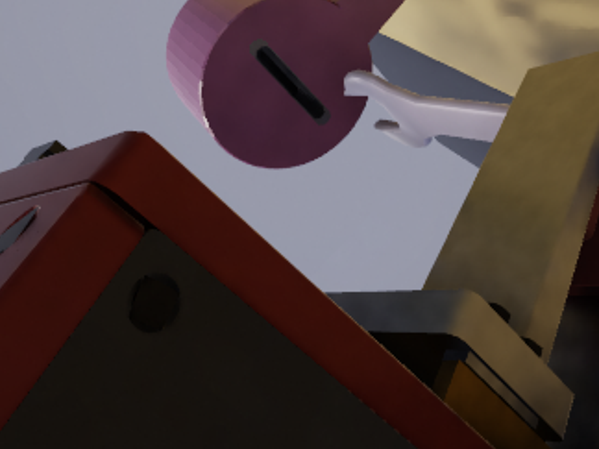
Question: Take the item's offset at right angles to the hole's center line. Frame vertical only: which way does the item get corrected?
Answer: Toward the top
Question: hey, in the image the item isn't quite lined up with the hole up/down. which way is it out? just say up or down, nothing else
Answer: down
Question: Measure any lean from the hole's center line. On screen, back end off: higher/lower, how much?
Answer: Higher, 13°
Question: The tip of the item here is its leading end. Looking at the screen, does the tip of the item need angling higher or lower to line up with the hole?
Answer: Higher
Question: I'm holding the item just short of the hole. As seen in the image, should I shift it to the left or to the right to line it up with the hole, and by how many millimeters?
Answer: To the left, 16.5 mm
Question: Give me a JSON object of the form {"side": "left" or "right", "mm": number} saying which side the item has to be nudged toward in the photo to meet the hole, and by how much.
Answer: {"side": "left", "mm": 16.5}
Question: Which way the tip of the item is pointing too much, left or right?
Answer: It points too much to the left.
